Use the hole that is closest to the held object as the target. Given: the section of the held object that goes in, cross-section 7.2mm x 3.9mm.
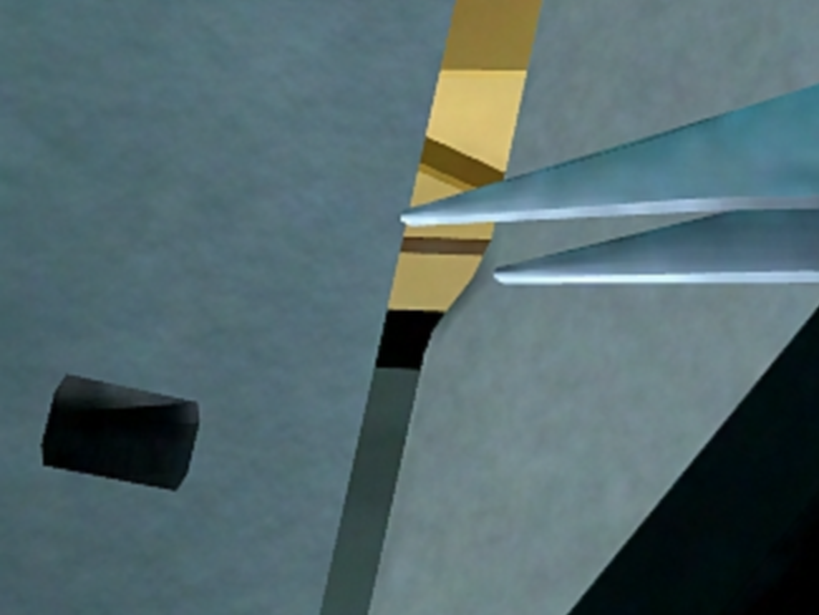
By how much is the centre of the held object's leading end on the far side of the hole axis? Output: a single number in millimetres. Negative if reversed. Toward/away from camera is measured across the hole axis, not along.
-0.4
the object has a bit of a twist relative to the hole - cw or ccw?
cw
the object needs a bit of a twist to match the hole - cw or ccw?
ccw
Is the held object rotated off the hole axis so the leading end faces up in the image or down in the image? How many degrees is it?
down, 1°
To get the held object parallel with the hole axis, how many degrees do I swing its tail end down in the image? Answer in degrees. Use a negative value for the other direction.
1
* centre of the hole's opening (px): (122, 433)
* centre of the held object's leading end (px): (455, 246)
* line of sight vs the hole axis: 25°
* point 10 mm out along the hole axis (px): (213, 428)
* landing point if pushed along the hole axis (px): (108, 291)
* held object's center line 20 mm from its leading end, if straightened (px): (724, 211)
